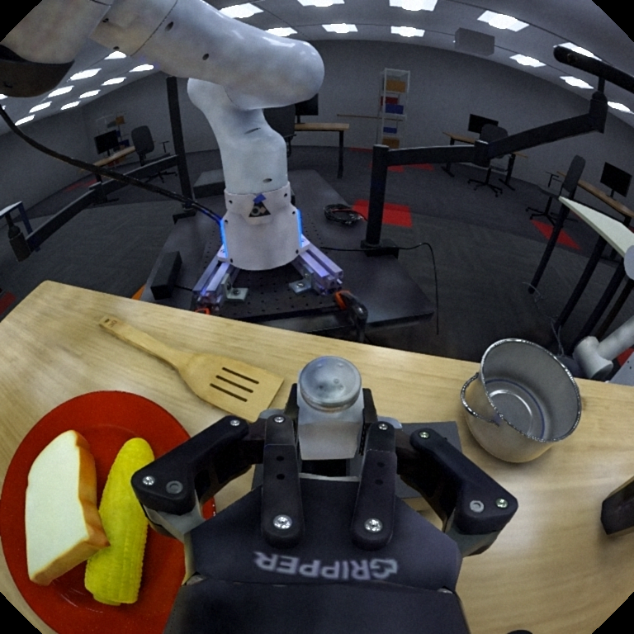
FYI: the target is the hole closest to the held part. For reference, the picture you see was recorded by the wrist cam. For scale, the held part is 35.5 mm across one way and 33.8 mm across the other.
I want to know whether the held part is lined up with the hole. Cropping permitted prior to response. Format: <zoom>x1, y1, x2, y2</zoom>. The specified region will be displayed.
<zoom>270, 350, 450, 530</zoom>
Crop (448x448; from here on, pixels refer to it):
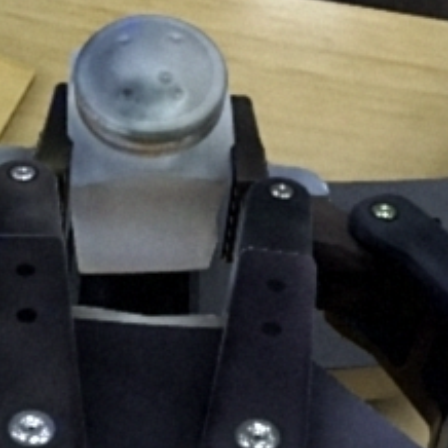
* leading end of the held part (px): (141, 213)
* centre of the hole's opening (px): (134, 278)
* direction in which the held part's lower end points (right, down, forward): [0.00, 0.75, 0.66]
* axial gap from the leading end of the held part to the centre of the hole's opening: 8.2 mm
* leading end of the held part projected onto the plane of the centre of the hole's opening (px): (140, 225)
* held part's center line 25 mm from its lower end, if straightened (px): (144, 169)
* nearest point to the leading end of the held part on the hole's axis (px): (135, 268)
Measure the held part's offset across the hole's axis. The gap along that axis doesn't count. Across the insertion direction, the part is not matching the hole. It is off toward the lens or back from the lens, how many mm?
Back from the lens, 16.5 mm.
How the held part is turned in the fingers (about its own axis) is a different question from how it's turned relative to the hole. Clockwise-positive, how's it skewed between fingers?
-6°
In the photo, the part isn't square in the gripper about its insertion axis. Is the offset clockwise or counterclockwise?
Counterclockwise
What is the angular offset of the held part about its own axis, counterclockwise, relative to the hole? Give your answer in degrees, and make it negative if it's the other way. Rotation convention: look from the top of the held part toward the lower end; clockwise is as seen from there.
+5
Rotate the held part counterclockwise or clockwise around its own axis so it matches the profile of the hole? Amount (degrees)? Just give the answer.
clockwise, 5 deg
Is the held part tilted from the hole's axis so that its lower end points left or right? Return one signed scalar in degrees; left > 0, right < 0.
0
